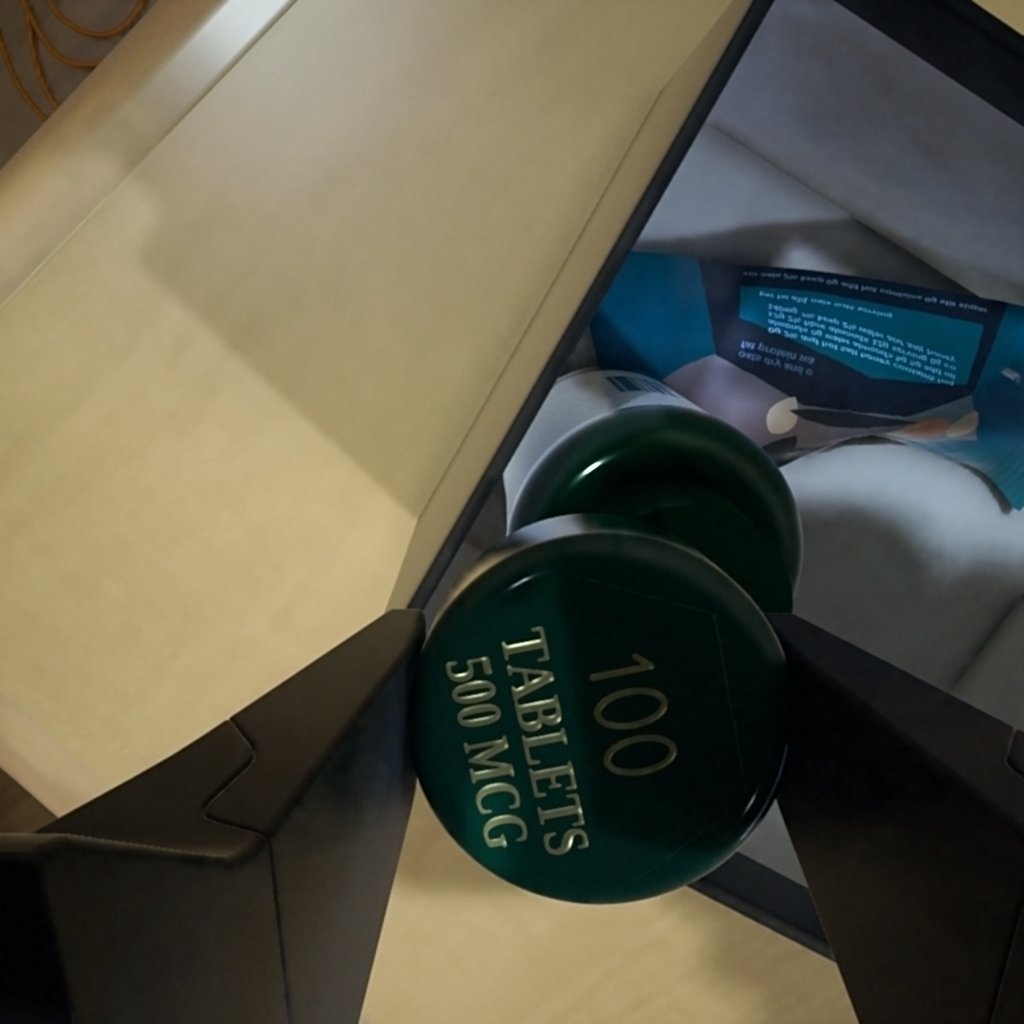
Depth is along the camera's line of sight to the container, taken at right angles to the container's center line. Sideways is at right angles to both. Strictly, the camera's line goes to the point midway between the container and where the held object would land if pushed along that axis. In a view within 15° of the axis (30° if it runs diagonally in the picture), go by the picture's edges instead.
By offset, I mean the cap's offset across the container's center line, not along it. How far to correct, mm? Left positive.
-14.6 mm
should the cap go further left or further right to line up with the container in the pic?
further right
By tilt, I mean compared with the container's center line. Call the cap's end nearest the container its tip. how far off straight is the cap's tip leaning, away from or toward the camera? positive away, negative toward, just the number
+6°
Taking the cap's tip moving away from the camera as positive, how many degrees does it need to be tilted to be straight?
-6°
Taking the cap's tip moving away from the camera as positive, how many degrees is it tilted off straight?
6°
